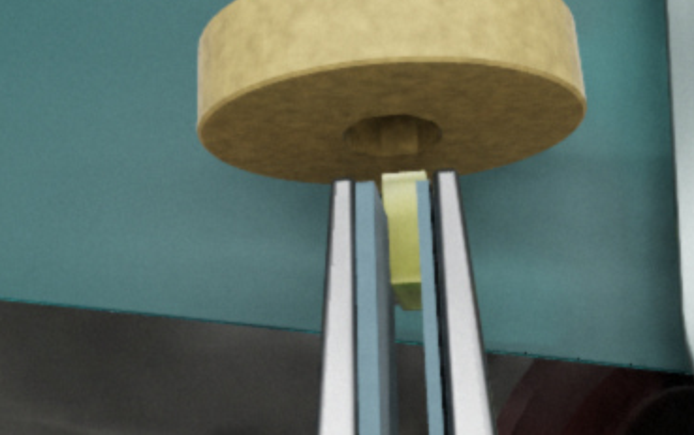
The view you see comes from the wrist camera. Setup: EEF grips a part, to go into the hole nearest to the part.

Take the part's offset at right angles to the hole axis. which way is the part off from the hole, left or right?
right
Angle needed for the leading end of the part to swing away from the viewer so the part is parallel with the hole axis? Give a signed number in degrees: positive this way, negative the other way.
-5
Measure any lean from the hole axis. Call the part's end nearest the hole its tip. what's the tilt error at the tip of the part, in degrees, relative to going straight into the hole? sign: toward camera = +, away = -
-5°
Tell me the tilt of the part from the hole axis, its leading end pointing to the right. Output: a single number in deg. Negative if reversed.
+1
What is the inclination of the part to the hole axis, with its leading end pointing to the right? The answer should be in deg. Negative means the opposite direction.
+1
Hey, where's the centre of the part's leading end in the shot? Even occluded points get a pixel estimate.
(410, 193)
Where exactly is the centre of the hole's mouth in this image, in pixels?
(392, 136)
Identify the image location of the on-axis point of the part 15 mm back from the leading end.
(414, 269)
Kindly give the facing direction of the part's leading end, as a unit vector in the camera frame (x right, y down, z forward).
[-0.04, -0.92, 0.39]
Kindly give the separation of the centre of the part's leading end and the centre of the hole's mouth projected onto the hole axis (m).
0.0121
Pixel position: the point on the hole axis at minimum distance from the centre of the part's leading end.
(396, 195)
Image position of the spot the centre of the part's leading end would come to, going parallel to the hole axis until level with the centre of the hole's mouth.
(406, 135)
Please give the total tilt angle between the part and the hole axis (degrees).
5
